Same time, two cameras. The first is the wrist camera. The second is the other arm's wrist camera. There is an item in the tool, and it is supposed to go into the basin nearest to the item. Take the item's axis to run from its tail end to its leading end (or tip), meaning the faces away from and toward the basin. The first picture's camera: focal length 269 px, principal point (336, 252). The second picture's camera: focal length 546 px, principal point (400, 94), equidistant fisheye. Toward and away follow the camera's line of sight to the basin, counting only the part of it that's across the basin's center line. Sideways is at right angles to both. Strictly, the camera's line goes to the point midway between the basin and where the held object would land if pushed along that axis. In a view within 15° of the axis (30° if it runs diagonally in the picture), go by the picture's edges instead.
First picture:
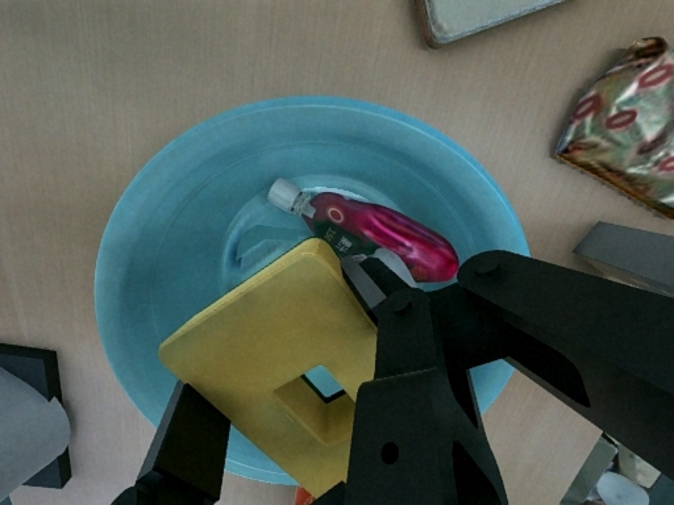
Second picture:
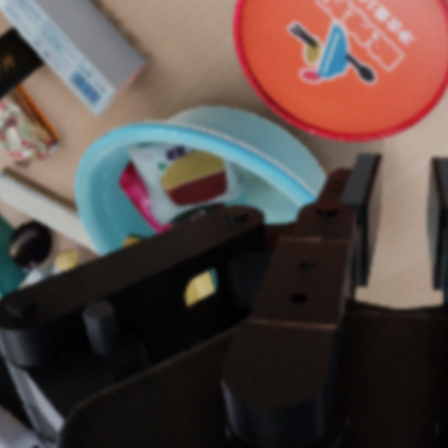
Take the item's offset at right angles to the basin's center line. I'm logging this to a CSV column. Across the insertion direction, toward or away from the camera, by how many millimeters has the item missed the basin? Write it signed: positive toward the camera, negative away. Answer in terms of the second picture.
-10.3
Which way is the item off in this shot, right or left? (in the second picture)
It's off to the left.
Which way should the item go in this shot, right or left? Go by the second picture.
It should go right.
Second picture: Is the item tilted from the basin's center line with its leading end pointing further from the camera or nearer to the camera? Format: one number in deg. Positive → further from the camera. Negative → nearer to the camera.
1
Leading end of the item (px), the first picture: (323, 359)
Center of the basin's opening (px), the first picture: (319, 330)
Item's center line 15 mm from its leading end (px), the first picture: (322, 386)
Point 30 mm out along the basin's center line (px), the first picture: (317, 366)
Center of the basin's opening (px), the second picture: (206, 247)
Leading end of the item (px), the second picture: (180, 286)
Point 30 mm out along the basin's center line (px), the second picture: (192, 275)
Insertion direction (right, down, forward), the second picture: [0.14, -0.51, 0.85]
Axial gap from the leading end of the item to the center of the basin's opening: 0.0377 m
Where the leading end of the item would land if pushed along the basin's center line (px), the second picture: (199, 251)
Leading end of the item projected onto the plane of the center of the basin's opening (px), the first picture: (324, 315)
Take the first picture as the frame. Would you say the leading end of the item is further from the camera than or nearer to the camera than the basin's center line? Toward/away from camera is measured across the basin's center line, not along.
Nearer
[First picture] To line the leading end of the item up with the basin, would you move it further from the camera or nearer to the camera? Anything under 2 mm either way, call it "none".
Further
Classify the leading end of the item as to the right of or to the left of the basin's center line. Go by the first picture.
Right
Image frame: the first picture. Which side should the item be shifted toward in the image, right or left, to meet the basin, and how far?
Left, 2.5 mm
